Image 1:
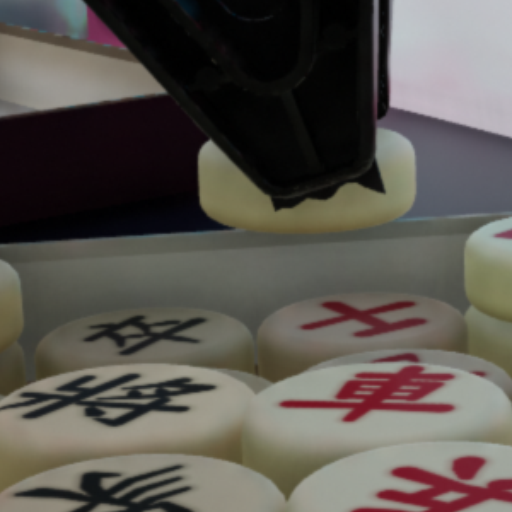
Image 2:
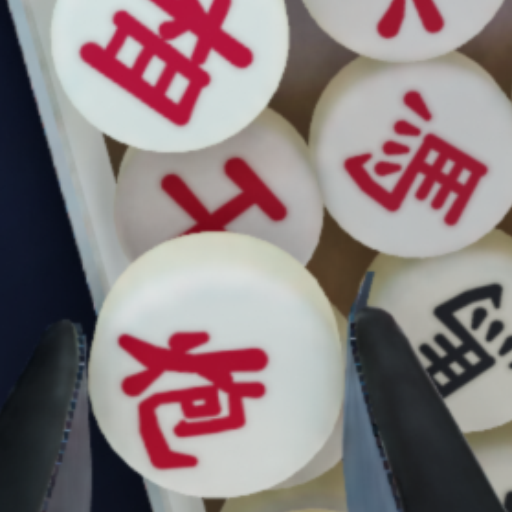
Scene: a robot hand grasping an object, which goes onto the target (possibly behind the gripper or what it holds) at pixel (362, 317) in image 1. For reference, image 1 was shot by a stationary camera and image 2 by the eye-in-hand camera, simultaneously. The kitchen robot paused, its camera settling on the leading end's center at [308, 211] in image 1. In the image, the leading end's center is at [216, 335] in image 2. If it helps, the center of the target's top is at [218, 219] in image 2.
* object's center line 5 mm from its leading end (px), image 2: [216, 365]
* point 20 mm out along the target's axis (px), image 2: [218, 321]
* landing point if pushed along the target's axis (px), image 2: [217, 265]
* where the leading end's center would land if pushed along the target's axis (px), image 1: [313, 316]
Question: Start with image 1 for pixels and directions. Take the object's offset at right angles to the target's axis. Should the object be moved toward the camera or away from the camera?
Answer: toward the camera
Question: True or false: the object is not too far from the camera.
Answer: False
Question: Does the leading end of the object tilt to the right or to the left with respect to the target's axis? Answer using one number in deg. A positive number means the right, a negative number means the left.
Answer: -1
